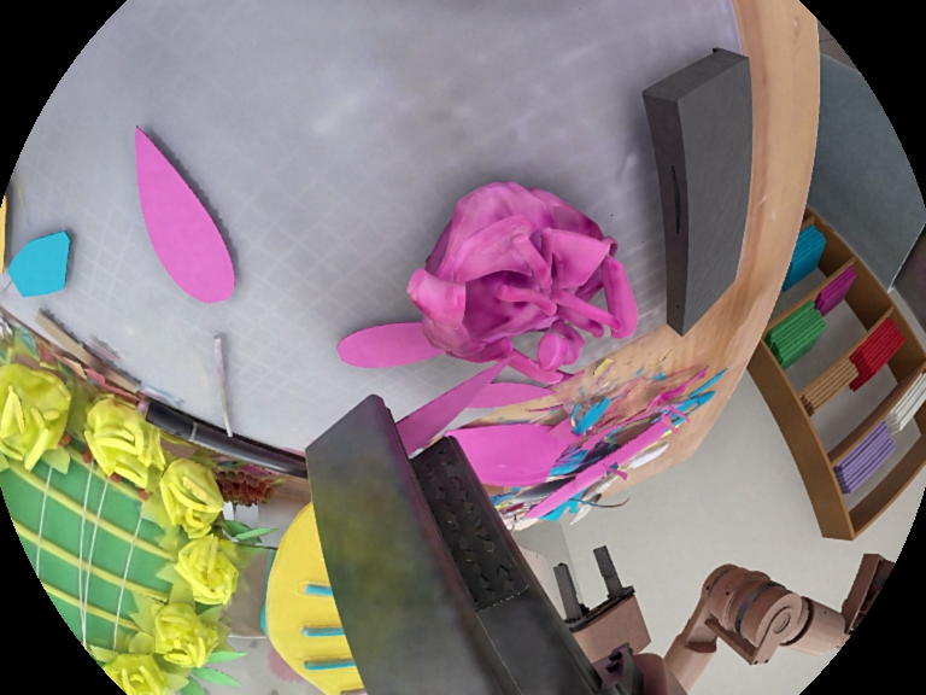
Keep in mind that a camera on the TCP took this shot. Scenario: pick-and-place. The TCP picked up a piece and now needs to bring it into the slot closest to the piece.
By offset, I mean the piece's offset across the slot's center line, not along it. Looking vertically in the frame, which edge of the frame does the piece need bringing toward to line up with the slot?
The top edge
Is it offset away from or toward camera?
Toward
